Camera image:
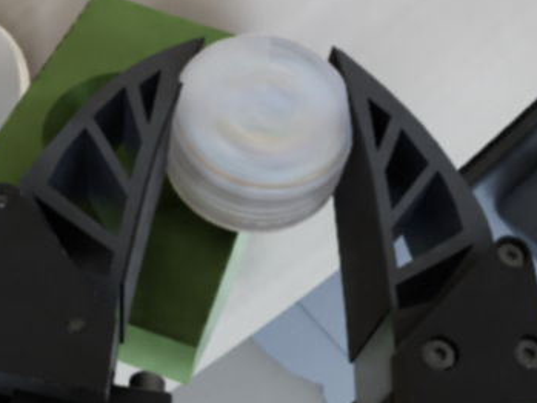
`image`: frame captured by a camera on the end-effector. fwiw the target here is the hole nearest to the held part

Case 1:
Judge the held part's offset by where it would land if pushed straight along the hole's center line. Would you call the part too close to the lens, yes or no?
Yes
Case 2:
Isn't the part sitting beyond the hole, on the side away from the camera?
No
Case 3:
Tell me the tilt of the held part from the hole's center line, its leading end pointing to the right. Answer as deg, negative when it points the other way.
0
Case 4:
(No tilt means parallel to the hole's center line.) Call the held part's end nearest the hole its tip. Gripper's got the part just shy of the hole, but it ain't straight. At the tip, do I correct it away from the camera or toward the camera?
Toward
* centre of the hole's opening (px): [131, 138]
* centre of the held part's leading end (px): [253, 151]
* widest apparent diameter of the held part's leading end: 180 px
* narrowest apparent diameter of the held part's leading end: 156 px
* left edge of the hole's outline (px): [43, 122]
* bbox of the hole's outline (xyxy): [42, 72, 221, 215]
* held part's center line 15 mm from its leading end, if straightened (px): [263, 110]
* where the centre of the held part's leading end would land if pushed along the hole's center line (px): [246, 178]
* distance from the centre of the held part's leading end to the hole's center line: 29 mm
